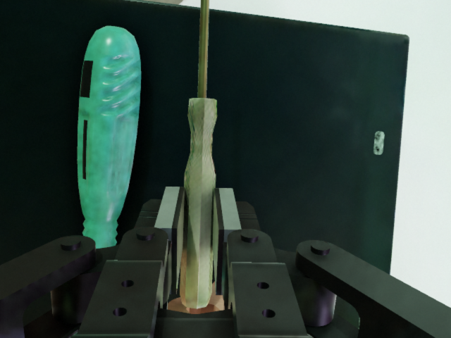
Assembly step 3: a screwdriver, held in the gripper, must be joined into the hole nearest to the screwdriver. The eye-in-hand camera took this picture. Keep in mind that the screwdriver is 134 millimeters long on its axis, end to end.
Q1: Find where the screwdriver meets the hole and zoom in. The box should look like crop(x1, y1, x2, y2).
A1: crop(130, 168, 300, 338)
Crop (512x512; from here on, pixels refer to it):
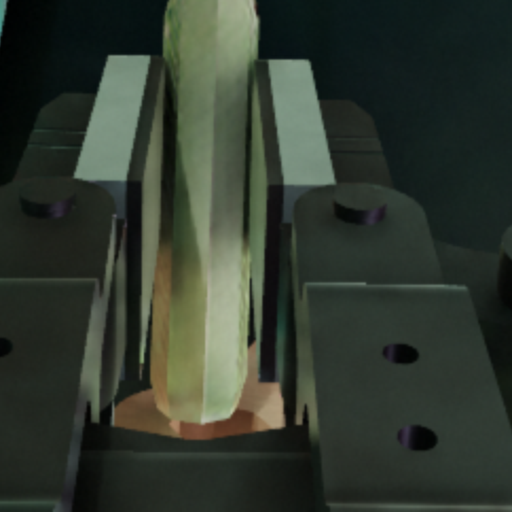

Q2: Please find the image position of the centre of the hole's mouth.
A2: (221, 427)

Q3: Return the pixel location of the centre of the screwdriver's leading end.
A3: (197, 407)

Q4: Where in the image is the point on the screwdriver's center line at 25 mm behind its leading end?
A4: (203, 207)

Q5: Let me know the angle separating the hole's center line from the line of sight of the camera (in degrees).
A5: 67

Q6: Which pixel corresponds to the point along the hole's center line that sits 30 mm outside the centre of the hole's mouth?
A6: (247, 189)

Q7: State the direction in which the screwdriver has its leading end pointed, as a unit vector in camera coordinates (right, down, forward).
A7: [-0.03, 1.00, 0.06]

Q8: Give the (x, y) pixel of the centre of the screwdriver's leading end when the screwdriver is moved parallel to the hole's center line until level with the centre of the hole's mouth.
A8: (195, 423)

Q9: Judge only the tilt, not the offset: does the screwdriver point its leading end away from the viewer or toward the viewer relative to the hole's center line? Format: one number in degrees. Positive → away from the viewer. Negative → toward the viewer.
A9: -1

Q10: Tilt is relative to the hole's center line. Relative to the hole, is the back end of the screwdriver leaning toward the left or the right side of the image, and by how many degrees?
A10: Toward the left side, 4 degrees

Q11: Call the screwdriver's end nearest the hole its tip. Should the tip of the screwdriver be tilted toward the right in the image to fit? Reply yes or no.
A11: no

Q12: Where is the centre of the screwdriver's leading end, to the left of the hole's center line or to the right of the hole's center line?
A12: left

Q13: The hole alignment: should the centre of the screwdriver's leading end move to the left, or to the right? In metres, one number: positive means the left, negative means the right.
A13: -0.003
